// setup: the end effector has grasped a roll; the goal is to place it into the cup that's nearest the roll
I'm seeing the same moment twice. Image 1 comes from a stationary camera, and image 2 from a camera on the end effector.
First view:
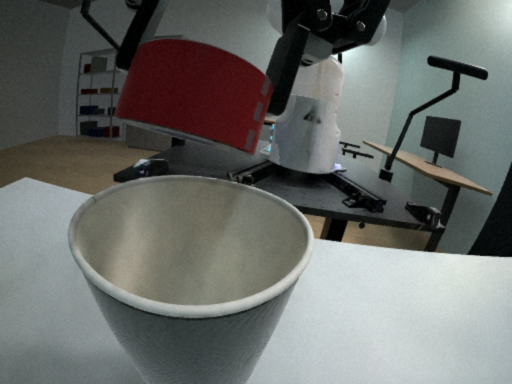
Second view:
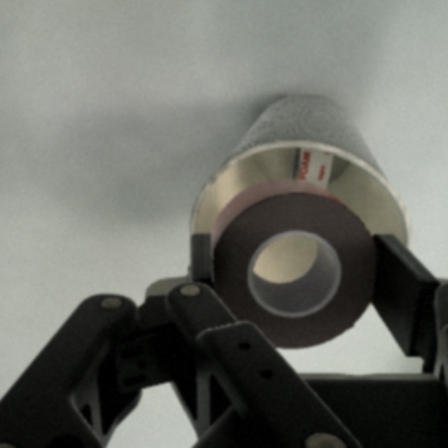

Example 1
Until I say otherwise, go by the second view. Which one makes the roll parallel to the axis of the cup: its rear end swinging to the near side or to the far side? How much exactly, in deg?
far side, 12°

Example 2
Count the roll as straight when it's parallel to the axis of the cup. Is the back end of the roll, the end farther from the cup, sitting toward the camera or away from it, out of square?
Toward the camera

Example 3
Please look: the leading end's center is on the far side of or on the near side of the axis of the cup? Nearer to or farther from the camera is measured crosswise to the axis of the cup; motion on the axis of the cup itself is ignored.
near side

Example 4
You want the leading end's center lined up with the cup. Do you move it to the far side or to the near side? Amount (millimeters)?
far side, 10.2 mm

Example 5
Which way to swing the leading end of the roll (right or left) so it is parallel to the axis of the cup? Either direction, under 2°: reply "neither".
right

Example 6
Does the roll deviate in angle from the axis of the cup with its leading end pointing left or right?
left

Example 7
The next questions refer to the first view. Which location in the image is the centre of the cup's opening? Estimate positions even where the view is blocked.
[191, 215]

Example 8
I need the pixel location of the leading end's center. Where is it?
[183, 137]

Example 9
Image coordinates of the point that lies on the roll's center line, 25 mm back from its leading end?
[204, 73]

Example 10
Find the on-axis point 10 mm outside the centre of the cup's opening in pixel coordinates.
[192, 189]

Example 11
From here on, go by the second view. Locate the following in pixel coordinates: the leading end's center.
[282, 250]

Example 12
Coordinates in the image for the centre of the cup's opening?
[294, 242]

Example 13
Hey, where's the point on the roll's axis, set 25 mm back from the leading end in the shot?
[294, 275]

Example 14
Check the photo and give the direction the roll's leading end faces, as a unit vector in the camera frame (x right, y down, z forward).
[0.06, -0.26, 0.96]

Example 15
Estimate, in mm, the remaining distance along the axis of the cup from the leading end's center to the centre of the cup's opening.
26.0 mm

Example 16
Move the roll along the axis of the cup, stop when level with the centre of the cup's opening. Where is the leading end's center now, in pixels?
[286, 219]

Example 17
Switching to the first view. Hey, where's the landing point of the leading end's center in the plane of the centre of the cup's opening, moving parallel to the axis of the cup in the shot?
[180, 203]
